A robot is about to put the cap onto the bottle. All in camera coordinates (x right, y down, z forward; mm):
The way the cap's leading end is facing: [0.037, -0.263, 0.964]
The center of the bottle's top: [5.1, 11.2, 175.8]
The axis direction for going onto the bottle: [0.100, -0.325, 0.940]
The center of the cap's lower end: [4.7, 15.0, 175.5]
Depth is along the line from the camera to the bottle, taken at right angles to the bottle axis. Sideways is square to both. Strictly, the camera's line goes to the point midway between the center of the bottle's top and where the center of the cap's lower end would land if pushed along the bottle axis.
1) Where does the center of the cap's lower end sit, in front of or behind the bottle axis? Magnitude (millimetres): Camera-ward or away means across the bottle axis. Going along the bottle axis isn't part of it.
Behind, 3.5 mm
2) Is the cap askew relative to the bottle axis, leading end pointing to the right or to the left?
Left
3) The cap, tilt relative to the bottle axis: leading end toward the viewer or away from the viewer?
Away
